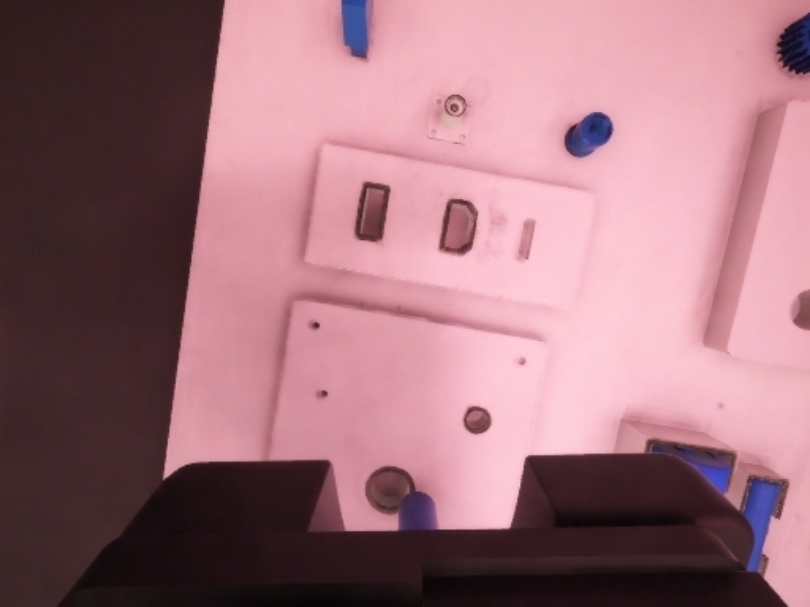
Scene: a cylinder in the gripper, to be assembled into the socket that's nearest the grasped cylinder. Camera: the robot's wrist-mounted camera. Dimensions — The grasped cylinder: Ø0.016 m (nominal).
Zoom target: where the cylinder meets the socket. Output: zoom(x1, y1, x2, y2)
zoom(360, 420, 520, 580)
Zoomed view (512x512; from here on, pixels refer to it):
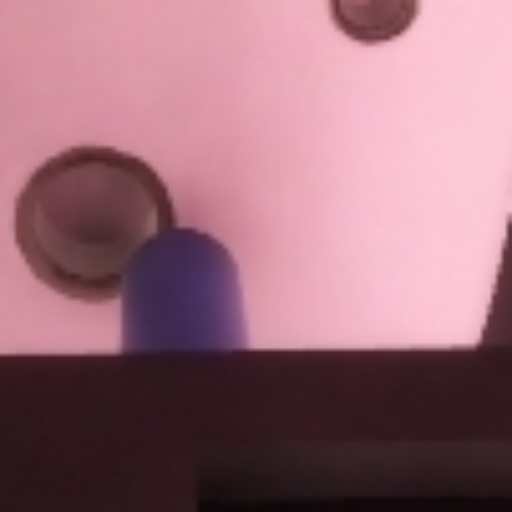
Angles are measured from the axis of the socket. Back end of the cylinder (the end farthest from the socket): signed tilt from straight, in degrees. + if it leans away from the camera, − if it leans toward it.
-9°
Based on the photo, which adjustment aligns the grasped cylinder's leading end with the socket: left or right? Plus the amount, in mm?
11.7 mm left
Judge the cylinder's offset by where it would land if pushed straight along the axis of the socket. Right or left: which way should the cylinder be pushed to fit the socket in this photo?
It should be pushed to the left.
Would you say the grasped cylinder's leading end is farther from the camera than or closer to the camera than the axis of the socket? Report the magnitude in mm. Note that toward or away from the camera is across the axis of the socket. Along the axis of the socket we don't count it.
5.4 mm farther
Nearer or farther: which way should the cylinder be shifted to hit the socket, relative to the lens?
Nearer
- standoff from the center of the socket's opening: 6.7 mm
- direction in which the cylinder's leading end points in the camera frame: [0.01, 0.07, 1.00]
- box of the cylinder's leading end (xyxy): [122, 226, 241, 349]
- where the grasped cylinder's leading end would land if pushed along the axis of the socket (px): (180, 258)
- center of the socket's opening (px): (95, 222)
